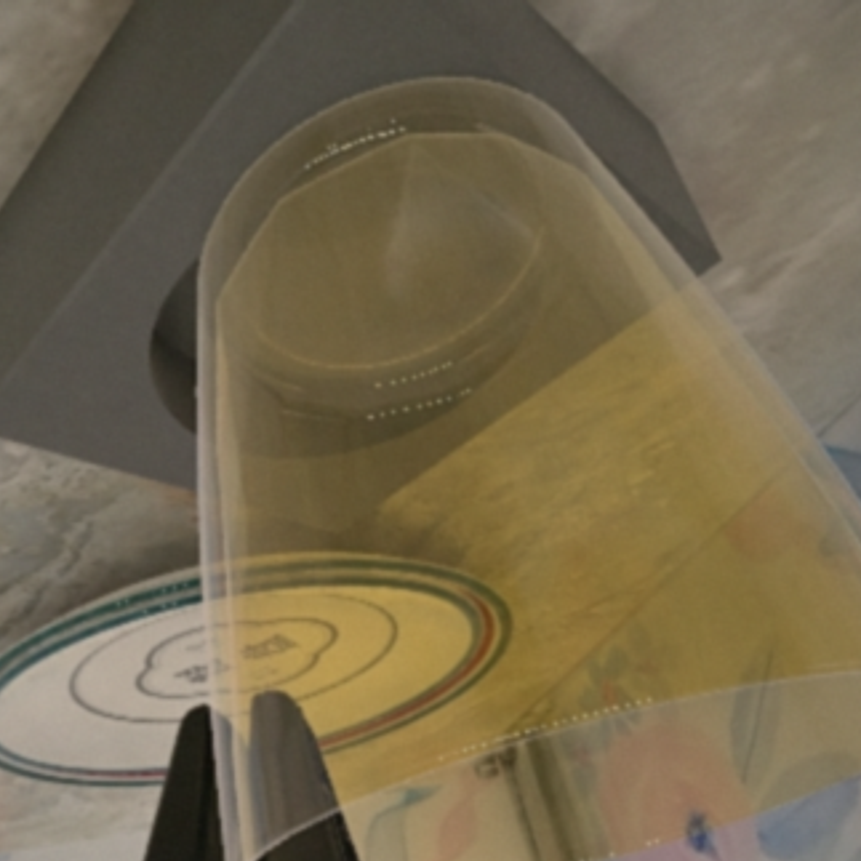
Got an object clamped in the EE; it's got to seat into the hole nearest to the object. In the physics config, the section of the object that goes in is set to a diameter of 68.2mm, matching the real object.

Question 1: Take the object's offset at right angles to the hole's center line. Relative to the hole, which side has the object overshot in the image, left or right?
Right

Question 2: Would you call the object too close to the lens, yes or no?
Yes

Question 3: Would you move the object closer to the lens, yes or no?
No
